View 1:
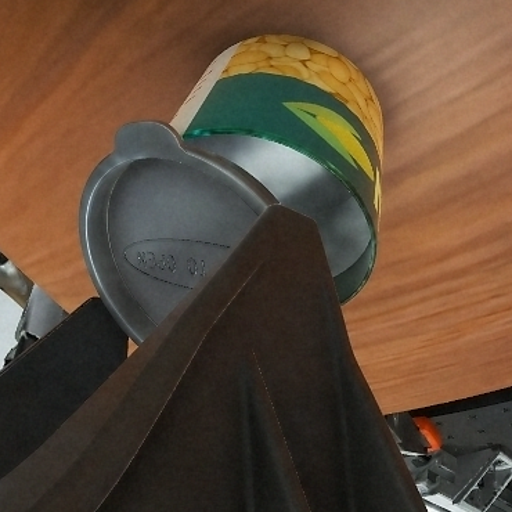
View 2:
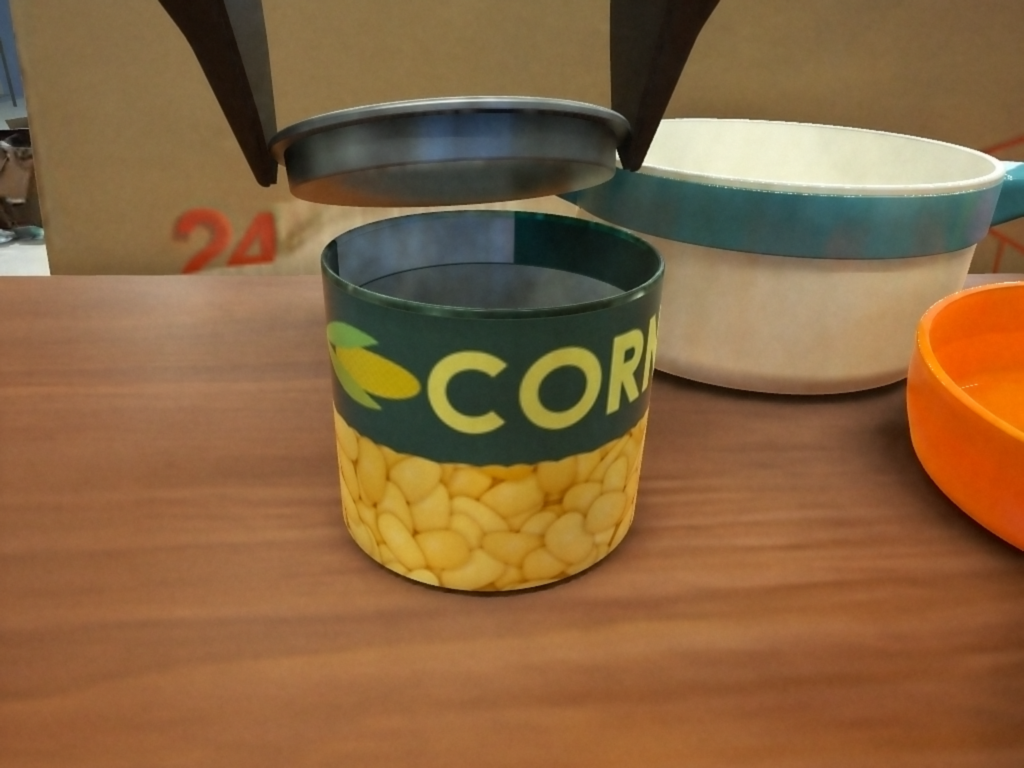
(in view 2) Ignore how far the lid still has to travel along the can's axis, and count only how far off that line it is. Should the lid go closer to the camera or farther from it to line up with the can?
Closer
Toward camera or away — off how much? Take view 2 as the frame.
5.2 mm away from the camera.
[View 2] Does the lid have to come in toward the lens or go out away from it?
in
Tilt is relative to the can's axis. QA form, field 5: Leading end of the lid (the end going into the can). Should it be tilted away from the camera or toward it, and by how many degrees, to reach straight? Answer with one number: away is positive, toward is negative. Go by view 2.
19.2°
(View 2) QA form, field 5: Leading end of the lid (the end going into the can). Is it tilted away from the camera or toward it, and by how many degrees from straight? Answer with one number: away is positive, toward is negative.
-19.2°
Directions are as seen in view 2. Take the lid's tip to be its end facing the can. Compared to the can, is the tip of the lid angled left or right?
Right.
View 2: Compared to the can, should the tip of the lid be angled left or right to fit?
Left.
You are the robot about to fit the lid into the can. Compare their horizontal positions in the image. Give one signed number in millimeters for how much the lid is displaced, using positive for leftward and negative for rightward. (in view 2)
+7.2 mm
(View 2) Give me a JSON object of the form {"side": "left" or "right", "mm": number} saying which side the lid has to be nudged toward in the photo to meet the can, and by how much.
{"side": "right", "mm": 7.2}
